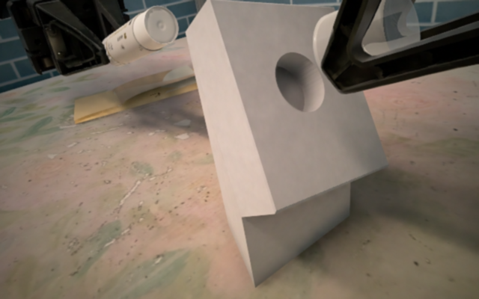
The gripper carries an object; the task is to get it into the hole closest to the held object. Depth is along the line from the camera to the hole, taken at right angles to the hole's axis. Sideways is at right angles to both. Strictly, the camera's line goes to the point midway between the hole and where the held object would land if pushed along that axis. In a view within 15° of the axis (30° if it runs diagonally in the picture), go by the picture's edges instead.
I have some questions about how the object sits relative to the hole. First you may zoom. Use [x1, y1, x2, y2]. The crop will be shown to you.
[190, 0, 420, 230]
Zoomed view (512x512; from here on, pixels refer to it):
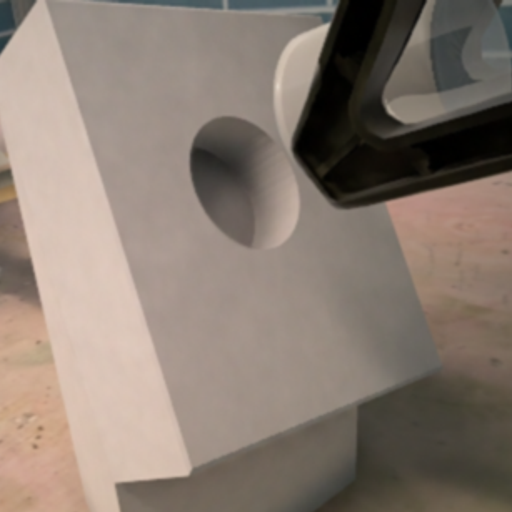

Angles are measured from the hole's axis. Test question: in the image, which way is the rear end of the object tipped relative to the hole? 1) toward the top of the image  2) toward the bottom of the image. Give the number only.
2

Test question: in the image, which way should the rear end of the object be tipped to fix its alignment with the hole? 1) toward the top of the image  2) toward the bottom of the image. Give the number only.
1

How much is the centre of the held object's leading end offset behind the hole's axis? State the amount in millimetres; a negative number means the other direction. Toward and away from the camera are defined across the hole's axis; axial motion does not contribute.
-2.6

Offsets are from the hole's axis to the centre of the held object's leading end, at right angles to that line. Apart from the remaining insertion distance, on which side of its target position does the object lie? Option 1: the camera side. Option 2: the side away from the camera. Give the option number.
1

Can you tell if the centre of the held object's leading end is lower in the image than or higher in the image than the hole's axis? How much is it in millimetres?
higher, 3.8 mm

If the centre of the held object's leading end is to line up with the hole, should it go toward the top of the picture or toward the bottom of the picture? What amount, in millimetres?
down, 3.8 mm
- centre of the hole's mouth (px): (247, 182)
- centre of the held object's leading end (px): (322, 110)
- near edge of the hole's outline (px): (203, 209)
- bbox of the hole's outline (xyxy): [190, 116, 299, 249]
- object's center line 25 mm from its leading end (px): (471, 63)
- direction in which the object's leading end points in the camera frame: [-0.60, 0.01, 0.80]
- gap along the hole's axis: 24.3 mm
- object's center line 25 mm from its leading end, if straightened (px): (457, 23)
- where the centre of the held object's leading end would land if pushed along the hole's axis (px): (229, 170)
